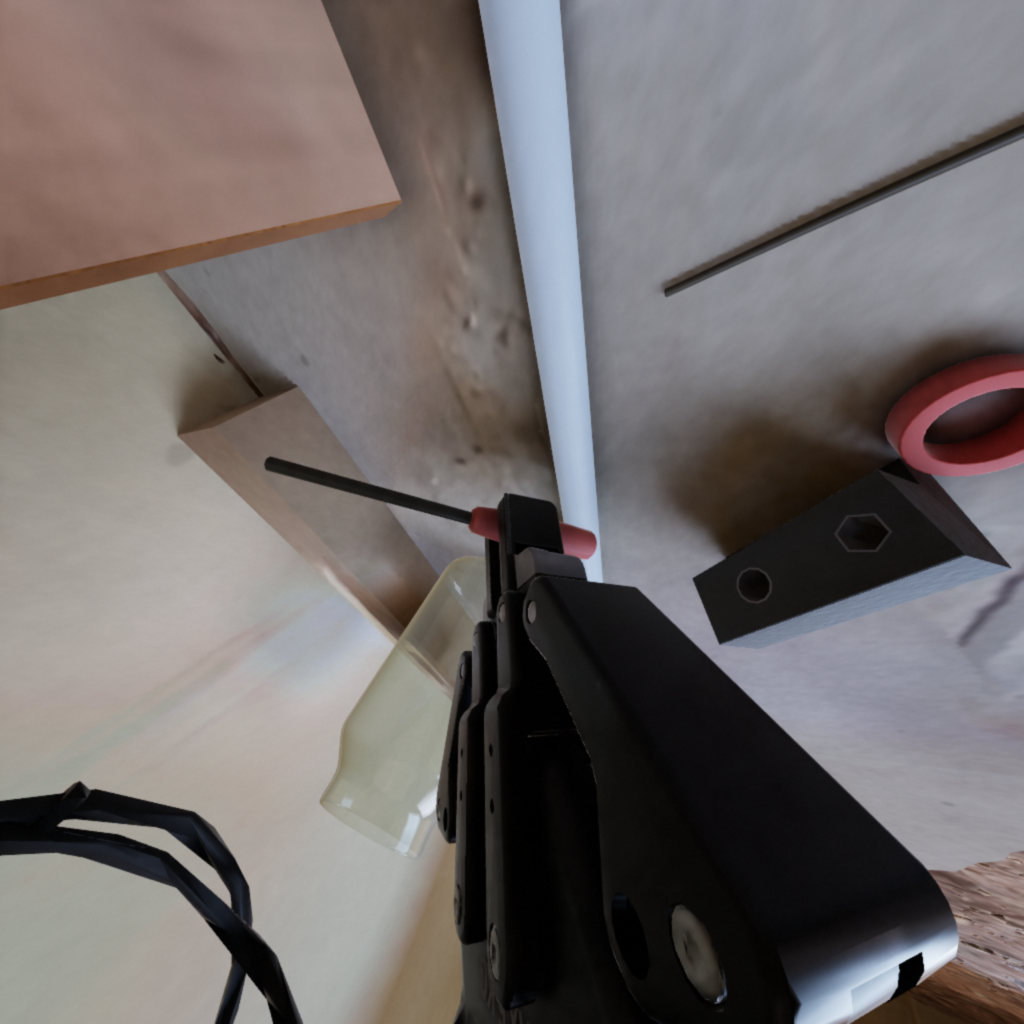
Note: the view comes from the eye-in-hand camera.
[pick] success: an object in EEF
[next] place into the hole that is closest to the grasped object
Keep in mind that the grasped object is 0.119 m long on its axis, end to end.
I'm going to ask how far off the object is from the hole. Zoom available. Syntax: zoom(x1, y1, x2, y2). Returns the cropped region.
zoom(544, 320, 1024, 800)
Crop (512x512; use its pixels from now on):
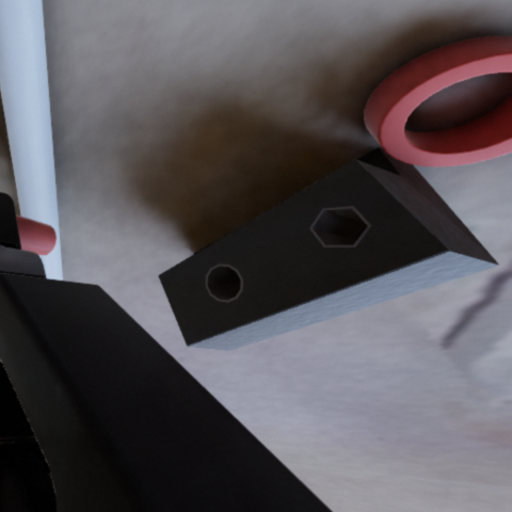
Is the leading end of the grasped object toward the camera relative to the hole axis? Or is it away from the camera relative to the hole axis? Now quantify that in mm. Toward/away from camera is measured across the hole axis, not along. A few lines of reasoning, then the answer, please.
Leading end at (50, 241), hole at (223, 282)
Gap along the axis ≈ 115.1 mm
Pushed straight in, it lands at (259, 280)
Its miss has a component of 35.8 px toward the camera
Scale that way ≈ 2.12 px/mm
Offset = 35.8 / 2.12 = 16.9 mm
So: toward, 16.9 mm
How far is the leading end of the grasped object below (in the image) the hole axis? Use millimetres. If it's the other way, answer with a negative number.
-4.3
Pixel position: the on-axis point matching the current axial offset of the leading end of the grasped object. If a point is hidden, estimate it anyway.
(28, 248)
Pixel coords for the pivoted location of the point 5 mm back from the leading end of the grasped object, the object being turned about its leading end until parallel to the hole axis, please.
(39, 239)
